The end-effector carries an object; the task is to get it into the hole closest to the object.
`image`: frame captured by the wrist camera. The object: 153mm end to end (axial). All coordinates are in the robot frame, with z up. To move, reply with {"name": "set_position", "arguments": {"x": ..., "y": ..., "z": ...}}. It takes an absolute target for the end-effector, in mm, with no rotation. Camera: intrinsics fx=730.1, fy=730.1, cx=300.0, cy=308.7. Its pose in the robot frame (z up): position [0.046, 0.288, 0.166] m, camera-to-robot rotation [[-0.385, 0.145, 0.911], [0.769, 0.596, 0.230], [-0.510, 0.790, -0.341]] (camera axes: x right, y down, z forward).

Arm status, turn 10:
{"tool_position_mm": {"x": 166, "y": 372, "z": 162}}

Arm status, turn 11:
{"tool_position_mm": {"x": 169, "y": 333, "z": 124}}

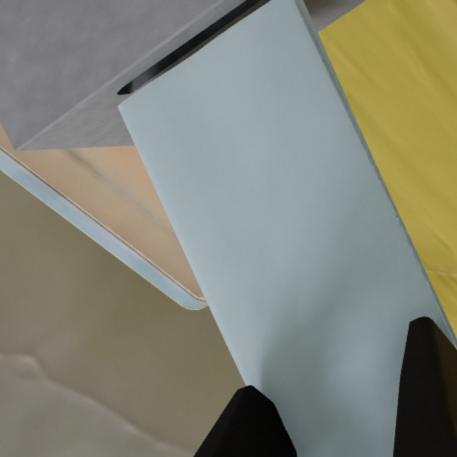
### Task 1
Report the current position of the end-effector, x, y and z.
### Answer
{"x": 169, "y": 333, "z": 124}
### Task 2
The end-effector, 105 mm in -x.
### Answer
{"name": "set_position", "arguments": {"x": 64, "y": 333, "z": 124}}
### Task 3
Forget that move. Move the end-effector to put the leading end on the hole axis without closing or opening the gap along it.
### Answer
{"name": "set_position", "arguments": {"x": 171, "y": 334, "z": 121}}
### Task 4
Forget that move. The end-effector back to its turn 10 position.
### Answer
{"name": "set_position", "arguments": {"x": 166, "y": 372, "z": 162}}
